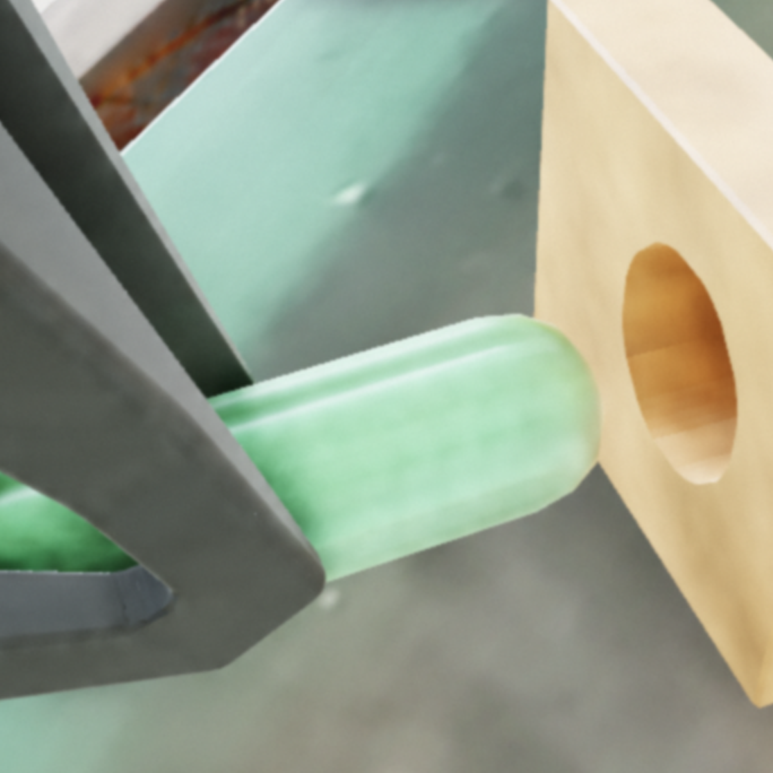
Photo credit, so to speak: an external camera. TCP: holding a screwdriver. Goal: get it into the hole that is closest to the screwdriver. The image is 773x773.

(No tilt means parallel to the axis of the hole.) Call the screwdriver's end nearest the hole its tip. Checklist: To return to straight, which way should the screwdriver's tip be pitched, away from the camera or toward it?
The tip should be pitched 5° away from the camera.
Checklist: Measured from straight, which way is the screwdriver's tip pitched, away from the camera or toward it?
The tip is pitched 5° toward the camera.
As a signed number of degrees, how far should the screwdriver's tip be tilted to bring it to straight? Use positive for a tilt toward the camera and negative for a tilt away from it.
-5°
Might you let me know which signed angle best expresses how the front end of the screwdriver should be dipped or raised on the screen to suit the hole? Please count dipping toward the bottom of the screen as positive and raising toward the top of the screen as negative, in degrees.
+3°
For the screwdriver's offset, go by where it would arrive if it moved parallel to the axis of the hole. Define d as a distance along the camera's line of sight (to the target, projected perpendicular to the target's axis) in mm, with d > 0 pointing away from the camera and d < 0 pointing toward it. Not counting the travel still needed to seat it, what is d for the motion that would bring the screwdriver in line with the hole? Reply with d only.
-3
